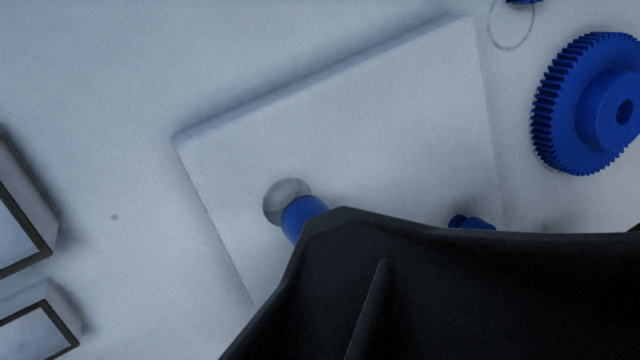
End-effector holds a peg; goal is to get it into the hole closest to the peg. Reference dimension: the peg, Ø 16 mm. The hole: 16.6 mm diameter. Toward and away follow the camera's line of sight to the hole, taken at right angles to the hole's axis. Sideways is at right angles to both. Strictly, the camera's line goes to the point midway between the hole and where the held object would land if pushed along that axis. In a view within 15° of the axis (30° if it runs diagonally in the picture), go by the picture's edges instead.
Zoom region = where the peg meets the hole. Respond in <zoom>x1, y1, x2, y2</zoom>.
<zoom>220, 140, 350, 270</zoom>
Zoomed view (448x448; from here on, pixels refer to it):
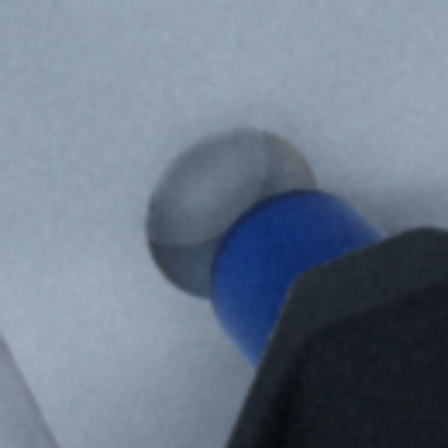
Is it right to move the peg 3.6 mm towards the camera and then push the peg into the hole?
No. Swing the peg's rear end 3° away from the camera, pivoting on its leading end. Then make that move, and guide it straight in.
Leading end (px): (292,272)
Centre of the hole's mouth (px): (235,216)
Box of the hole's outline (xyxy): [147, 130, 318, 300]
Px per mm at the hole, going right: 10.8
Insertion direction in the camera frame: [-0.40, -0.32, 0.86]
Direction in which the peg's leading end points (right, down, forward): [-0.37, -0.28, 0.89]
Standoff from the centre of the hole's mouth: 8.2 mm
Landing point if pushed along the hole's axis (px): (260,238)
